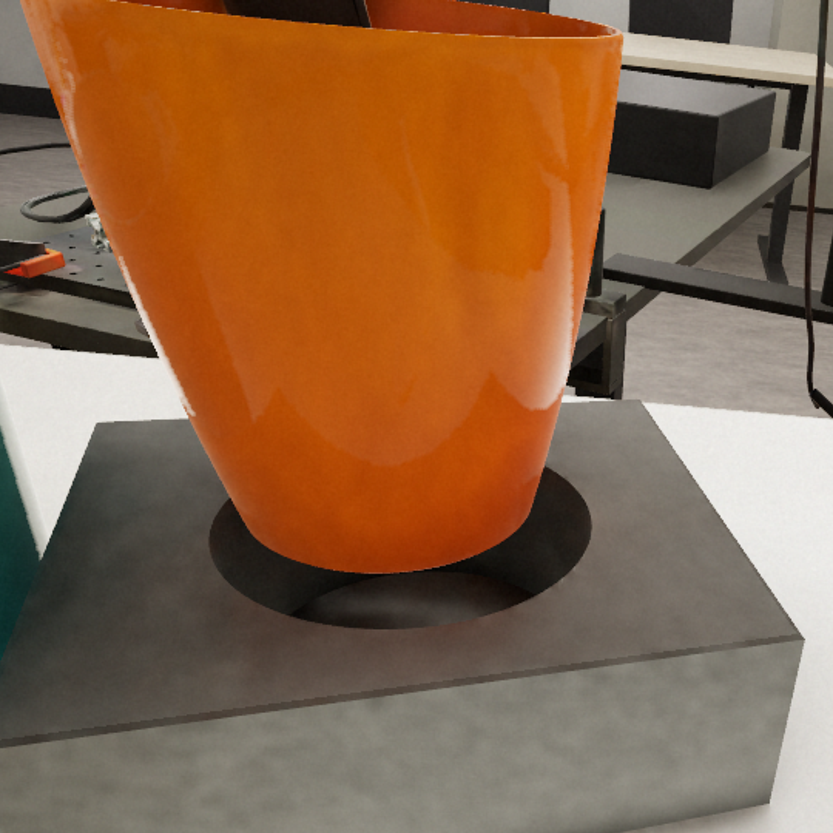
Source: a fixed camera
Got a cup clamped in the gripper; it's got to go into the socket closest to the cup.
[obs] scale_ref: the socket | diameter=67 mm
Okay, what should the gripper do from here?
Move the cup 3 mm to the right and 4 mm toward the viewer. Then slide it straight in.
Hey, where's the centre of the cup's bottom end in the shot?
[393, 501]
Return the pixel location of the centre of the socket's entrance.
[409, 518]
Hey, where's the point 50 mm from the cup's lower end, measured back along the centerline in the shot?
[366, 220]
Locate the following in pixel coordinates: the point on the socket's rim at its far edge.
[401, 438]
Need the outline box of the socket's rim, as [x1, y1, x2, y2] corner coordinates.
[209, 438, 591, 628]
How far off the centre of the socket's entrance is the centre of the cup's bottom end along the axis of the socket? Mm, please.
1 mm
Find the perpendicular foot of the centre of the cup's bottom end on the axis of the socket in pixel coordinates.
[409, 512]
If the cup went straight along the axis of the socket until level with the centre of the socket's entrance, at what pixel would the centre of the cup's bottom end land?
[394, 507]
